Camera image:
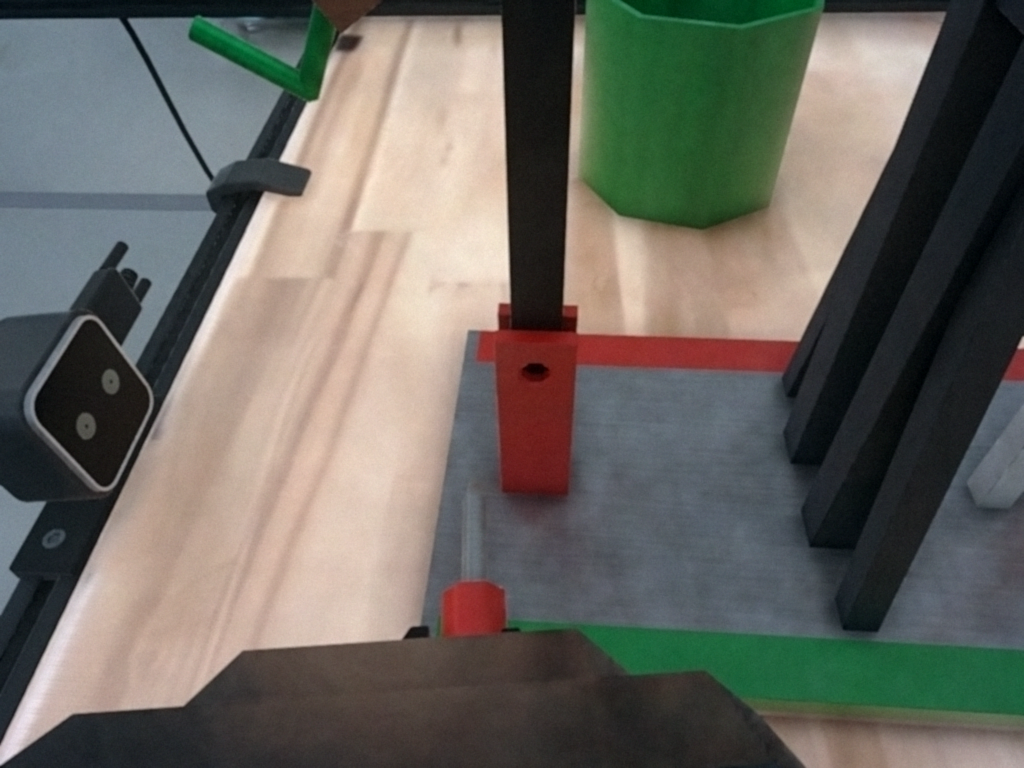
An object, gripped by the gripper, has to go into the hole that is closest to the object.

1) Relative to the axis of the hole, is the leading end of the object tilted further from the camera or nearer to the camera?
Further

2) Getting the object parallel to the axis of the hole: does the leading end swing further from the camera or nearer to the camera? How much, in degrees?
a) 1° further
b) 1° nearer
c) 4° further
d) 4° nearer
d

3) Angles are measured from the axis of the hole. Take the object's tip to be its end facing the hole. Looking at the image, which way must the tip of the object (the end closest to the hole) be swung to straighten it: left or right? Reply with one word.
right

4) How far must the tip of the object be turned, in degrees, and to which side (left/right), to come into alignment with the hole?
6 degrees, right

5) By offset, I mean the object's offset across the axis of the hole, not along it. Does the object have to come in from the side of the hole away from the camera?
Yes

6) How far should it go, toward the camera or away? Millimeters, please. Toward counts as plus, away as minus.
+13.0 mm

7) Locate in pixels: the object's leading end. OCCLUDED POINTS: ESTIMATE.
[474, 483]

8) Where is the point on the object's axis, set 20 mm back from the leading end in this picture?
[474, 548]

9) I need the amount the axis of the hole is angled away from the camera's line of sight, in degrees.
46°

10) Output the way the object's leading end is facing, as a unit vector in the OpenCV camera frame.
[-0.04, -0.69, 0.72]

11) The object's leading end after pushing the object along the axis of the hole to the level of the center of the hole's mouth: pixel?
[485, 401]

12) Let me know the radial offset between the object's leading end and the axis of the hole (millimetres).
18.6 mm
